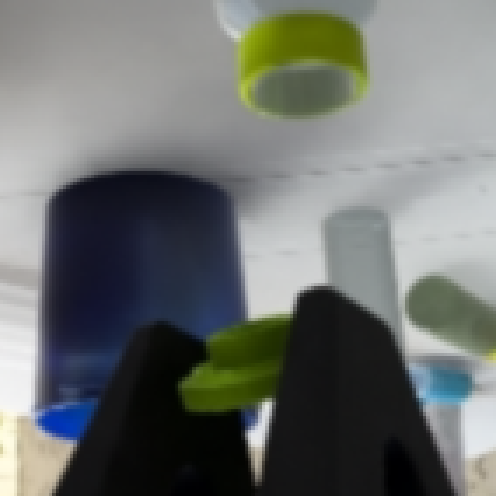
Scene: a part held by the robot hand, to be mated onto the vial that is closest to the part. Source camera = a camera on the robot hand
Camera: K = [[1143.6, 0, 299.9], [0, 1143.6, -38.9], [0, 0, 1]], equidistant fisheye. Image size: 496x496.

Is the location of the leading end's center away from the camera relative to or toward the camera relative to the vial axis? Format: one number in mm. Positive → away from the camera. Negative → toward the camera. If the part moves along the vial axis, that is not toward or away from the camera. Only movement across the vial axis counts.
3.5
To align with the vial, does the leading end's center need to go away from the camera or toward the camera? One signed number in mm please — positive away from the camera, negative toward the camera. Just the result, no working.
-3.5
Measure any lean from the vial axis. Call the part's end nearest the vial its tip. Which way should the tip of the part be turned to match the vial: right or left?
Right
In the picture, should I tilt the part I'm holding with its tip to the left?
No
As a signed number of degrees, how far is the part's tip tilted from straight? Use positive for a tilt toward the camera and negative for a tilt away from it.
+24°
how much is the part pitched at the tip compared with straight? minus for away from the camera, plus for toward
+24°
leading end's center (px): (250, 326)
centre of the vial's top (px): (304, 91)
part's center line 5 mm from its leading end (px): (263, 372)
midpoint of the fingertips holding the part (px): (261, 320)
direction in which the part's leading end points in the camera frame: [-0.27, -0.95, 0.17]
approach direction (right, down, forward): [-0.08, -0.82, 0.57]
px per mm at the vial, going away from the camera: 4.3
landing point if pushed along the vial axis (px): (237, 111)
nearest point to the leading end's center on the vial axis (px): (324, 310)
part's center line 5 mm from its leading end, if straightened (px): (253, 372)
